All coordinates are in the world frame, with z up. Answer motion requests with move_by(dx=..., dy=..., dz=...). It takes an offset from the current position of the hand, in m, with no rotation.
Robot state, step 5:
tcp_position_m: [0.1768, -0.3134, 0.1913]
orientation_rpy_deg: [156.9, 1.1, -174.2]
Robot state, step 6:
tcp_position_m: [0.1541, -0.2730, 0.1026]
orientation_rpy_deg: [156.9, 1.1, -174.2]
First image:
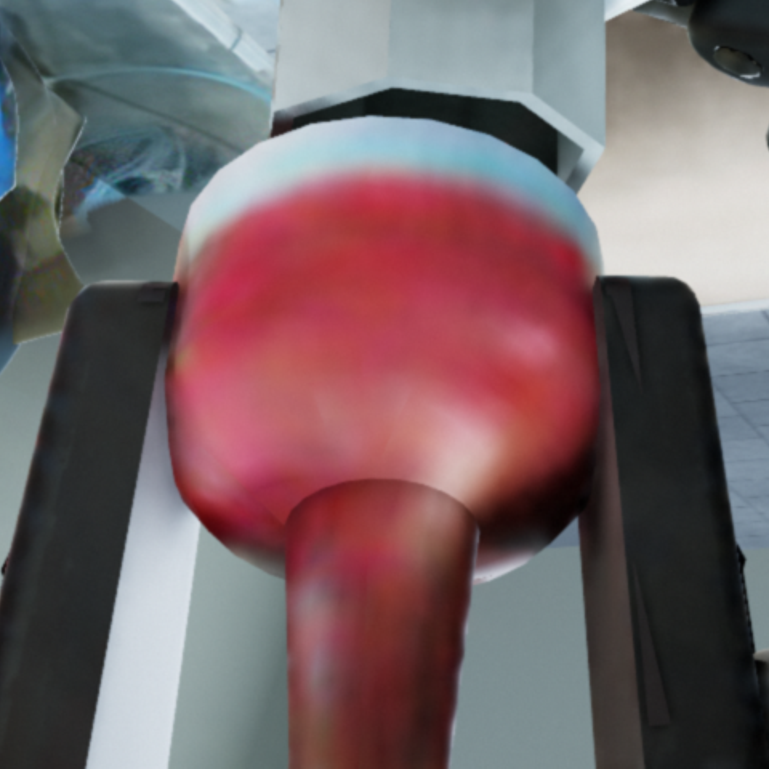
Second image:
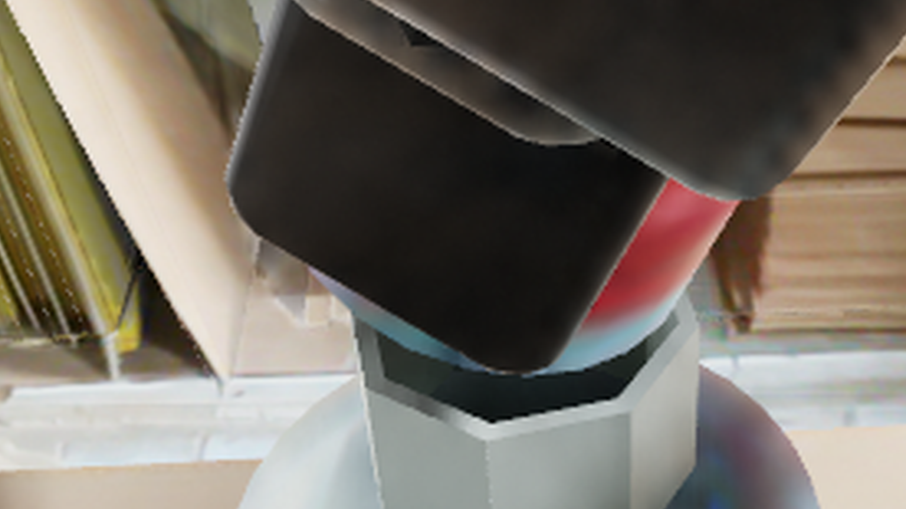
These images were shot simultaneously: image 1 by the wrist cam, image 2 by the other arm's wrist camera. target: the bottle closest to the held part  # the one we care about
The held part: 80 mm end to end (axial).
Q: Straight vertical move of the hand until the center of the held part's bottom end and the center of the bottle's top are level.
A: move_by(dx=0.0000, dy=0.0000, dz=-0.0078)
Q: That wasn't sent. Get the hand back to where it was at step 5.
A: move_by(dx=0.0227, dy=-0.0404, dz=0.0887)
